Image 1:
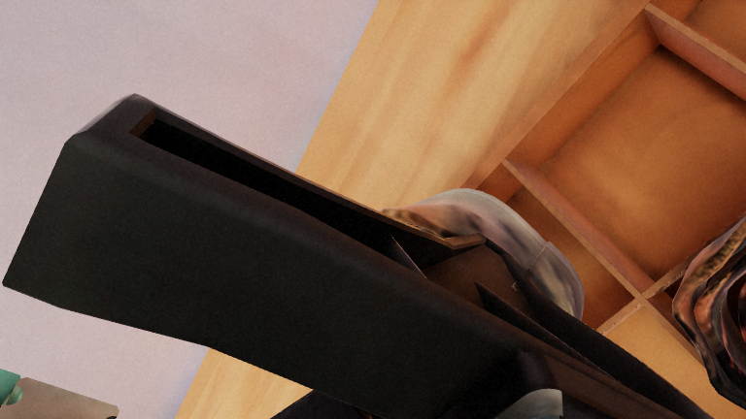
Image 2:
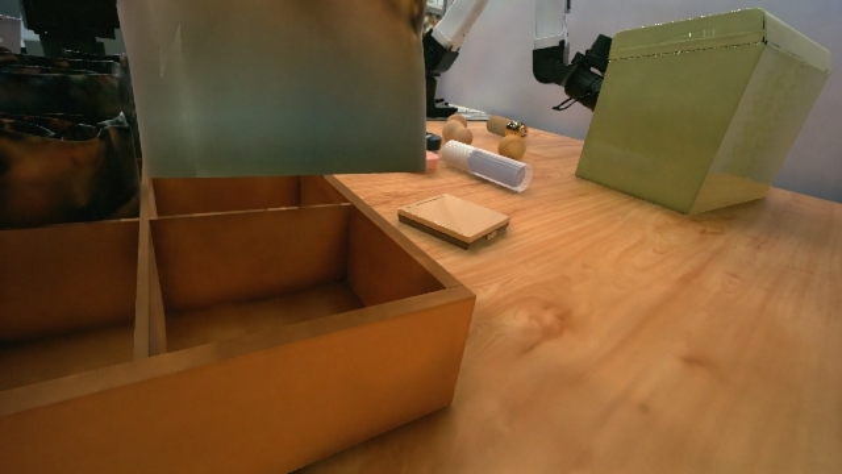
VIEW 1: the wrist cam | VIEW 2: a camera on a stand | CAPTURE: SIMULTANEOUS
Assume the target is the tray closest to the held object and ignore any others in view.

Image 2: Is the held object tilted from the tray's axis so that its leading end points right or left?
right
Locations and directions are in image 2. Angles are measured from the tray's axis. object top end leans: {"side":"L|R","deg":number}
{"side":"L","deg":3}
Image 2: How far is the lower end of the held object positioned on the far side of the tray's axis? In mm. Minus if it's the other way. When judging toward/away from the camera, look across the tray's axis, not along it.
-0.2
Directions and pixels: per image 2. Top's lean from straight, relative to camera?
16° away from the camera.
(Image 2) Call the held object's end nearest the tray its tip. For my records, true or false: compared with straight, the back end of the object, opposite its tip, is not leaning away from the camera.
False
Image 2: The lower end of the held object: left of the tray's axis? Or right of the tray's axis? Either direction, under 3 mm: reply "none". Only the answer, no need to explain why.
none
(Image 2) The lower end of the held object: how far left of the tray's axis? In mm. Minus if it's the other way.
-0.4
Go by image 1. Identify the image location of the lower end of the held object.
(469, 288)
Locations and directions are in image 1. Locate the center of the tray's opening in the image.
(497, 284)
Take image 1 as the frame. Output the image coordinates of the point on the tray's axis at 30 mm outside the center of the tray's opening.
(467, 289)
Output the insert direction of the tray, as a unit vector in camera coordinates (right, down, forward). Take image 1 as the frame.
[0.62, 0.05, 0.78]
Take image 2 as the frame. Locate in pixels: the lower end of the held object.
(289, 175)
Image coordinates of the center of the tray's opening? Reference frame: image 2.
(288, 252)
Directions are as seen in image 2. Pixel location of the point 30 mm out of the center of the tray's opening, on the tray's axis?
(288, 169)
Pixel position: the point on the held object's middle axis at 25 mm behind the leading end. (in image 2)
(284, 94)
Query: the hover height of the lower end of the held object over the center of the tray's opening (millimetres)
28.0
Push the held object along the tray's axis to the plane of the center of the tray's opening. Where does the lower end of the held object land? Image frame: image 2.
(289, 252)
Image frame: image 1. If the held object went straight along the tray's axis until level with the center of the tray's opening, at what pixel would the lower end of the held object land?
(497, 284)
